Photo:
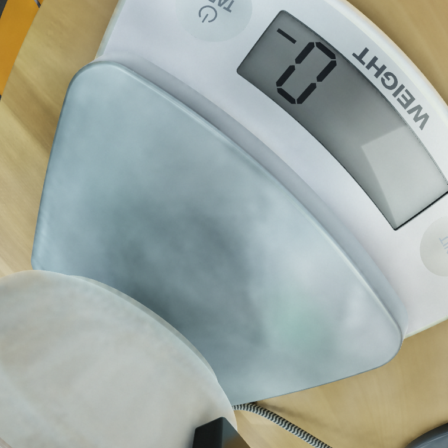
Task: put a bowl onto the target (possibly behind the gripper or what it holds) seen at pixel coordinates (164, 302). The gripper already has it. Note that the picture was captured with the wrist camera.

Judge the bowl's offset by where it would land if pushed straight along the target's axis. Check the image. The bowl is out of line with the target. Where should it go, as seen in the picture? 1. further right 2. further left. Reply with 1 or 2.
1

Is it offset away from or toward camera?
Away

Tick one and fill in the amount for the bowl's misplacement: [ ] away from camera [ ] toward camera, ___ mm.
Away from camera, 9.4 mm

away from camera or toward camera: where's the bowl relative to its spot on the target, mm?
away from camera, 9.4 mm

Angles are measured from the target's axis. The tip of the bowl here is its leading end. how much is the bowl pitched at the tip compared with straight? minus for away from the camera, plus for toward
+7°

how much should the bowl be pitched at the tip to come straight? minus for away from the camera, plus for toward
-7°
